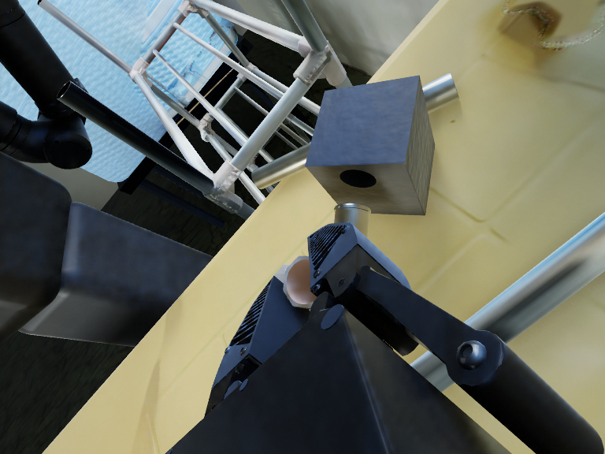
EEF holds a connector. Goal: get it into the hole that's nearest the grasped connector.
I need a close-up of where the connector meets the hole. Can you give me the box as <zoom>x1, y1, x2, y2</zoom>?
<zoom>330, 150, 430, 250</zoom>
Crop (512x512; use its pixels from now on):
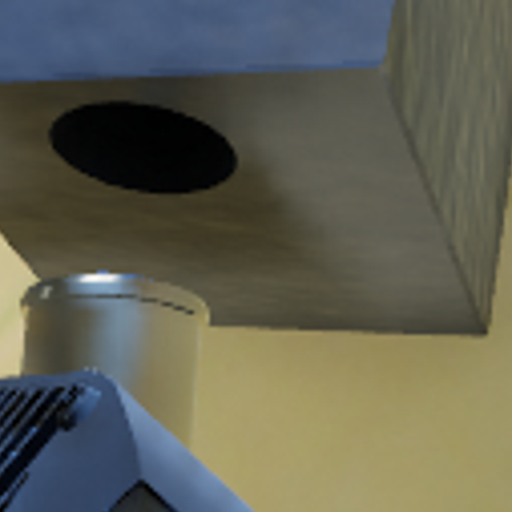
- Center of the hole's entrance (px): (142, 150)
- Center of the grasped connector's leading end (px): (116, 281)
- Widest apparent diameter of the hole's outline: 189 px
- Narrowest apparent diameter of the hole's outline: 87 px
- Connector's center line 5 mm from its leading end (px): (113, 321)
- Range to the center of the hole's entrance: 22.0 cm
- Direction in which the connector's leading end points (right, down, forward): [0.11, -0.97, 0.21]
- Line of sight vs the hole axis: 63°
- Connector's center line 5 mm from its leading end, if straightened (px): (108, 319)
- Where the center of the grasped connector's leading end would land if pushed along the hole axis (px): (144, 148)
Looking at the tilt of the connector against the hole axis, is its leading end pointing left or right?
Left
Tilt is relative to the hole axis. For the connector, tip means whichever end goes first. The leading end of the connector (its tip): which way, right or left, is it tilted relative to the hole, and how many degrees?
Left, 7°
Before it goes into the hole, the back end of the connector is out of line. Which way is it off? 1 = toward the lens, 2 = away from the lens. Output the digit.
2
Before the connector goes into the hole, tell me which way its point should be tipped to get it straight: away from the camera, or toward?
Away
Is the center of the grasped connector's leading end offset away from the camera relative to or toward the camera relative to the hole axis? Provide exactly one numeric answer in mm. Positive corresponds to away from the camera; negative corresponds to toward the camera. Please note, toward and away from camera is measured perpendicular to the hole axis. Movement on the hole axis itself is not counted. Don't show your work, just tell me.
-0.7
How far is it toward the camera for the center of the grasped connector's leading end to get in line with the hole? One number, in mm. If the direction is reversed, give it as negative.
-0.7
